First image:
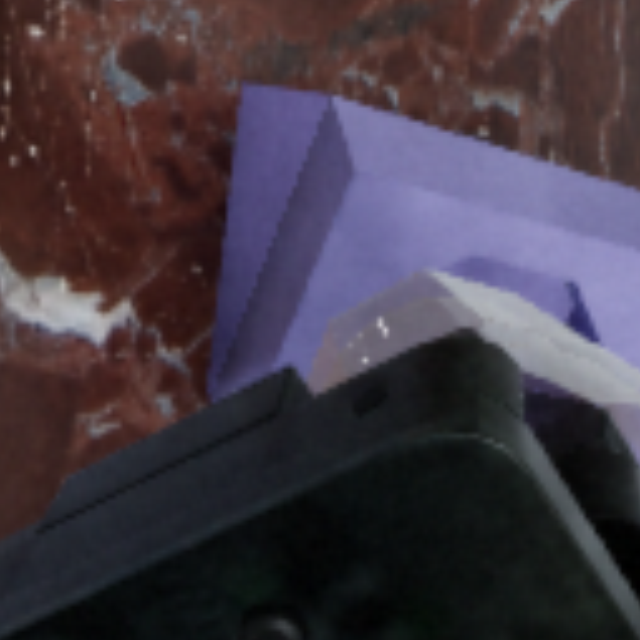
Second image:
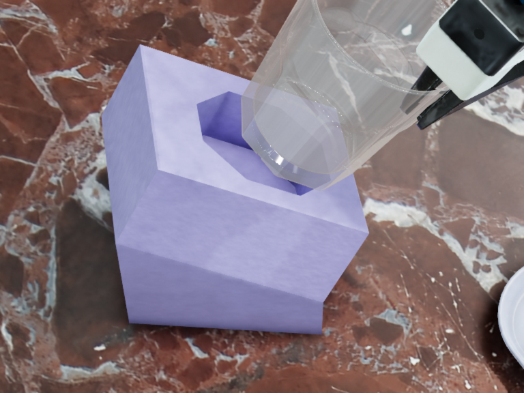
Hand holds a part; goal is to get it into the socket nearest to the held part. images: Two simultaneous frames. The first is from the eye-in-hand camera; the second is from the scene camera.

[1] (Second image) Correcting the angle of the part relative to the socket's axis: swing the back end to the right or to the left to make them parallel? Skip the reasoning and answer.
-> Left

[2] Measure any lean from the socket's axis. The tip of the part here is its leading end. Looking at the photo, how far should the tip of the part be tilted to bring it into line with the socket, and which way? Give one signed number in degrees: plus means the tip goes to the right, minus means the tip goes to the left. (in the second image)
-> 6°

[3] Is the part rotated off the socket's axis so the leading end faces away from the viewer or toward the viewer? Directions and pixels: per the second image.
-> Away

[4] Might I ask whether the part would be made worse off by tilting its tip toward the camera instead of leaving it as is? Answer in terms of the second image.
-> No
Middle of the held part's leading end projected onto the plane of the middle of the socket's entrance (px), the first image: (420, 377)

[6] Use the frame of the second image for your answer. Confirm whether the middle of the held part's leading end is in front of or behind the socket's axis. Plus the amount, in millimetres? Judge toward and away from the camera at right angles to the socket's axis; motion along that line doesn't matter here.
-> Behind, 7.0 mm

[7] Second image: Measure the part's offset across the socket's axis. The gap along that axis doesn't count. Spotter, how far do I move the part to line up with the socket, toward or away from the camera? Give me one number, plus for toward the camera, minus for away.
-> +7.0 mm
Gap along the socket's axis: 7.6 mm
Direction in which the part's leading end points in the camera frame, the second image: [-0.47, 0.57, 0.67]
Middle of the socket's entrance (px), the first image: (470, 384)
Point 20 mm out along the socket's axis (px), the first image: (490, 435)
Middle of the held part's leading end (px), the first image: (426, 395)
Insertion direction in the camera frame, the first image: [-0.22, -0.35, 0.91]
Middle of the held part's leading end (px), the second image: (295, 137)
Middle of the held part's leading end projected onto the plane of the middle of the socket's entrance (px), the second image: (288, 148)
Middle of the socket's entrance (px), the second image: (263, 142)
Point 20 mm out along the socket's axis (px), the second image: (282, 111)

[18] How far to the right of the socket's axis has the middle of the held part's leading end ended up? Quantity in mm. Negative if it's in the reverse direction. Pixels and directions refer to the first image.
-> -11.3

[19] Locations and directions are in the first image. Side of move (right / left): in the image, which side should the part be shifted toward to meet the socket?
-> Right
